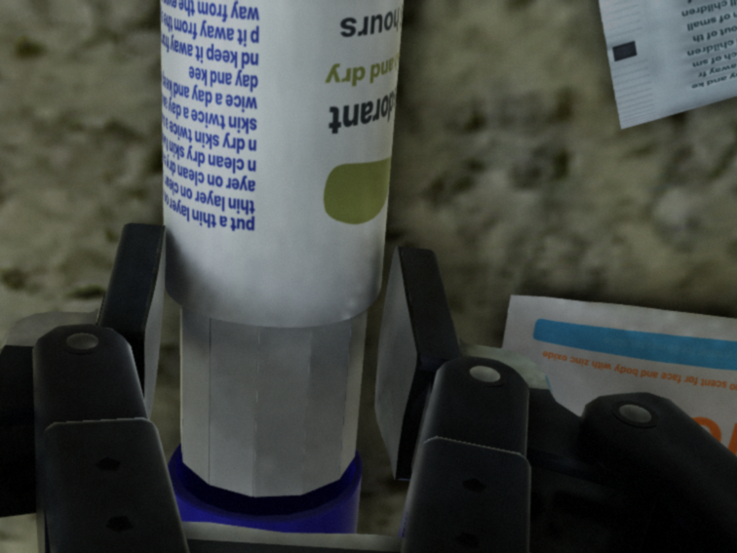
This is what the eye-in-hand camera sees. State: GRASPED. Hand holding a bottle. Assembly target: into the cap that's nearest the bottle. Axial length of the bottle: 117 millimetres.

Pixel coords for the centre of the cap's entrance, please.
(265, 464)
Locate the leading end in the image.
(267, 446)
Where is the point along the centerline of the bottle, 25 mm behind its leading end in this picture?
(271, 326)
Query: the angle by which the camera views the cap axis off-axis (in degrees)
57
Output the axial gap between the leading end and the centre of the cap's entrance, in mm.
5
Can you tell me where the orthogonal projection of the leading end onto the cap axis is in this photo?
(265, 441)
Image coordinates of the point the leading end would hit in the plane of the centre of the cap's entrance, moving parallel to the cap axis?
(266, 470)
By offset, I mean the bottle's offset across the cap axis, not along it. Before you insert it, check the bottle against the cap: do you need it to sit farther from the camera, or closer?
Farther
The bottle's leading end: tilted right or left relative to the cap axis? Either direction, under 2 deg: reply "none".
none
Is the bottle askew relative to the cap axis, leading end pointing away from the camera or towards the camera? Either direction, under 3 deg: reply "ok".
ok
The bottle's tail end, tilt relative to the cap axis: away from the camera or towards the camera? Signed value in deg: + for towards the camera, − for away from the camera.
1
